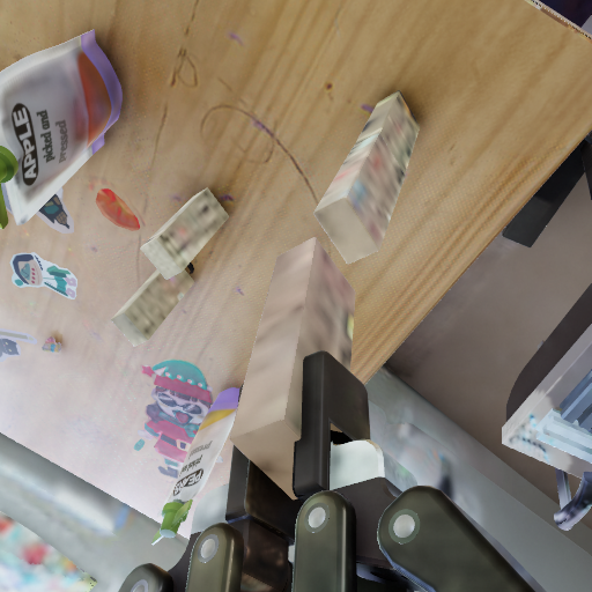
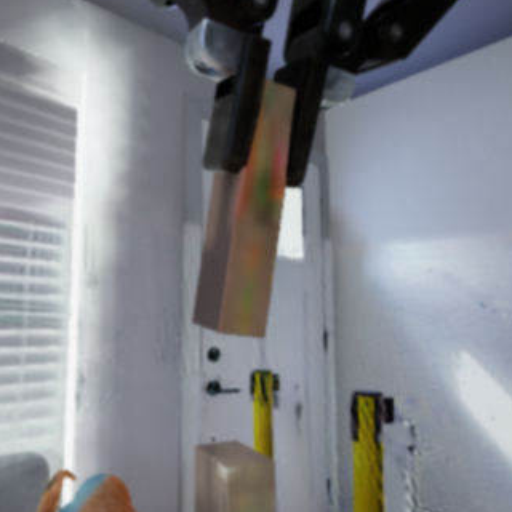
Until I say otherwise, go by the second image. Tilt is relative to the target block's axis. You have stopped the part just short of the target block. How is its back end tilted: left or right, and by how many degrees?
Right, 9°
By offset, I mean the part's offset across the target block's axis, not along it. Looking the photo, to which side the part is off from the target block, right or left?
Left
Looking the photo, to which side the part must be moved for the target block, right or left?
Right
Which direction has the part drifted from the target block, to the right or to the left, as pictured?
It has drifted to the left.
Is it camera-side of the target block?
No.
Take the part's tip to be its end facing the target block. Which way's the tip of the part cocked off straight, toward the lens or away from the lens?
Away
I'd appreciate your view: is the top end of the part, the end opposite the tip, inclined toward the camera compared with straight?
Yes
